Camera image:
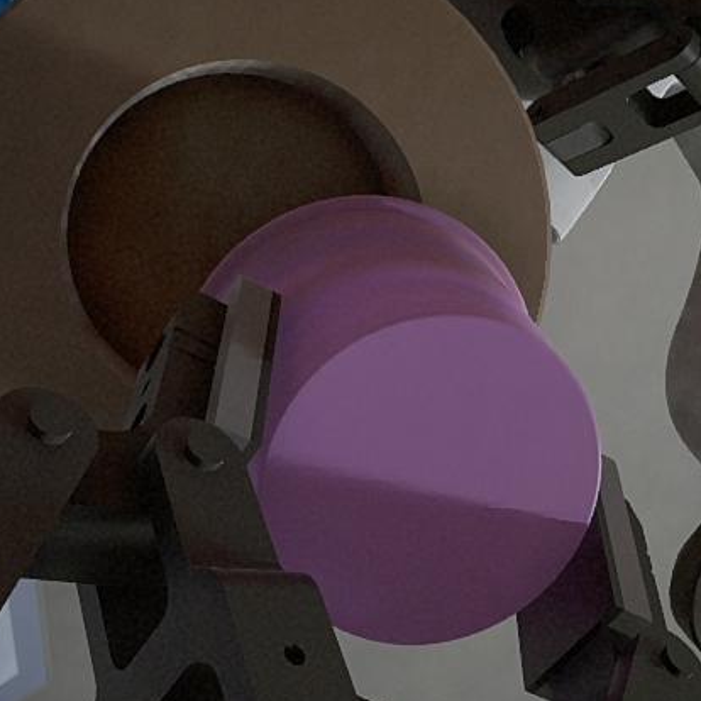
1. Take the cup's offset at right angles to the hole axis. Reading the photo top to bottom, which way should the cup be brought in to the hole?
Toward the top

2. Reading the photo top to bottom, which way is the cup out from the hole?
Toward the bottom

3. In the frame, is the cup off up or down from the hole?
down

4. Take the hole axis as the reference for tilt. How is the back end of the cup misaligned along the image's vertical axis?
Tilted down

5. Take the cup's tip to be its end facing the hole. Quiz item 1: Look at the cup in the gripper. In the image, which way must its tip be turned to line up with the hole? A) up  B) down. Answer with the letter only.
B

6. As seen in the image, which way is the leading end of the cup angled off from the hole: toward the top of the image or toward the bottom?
top

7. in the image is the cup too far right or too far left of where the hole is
too far right
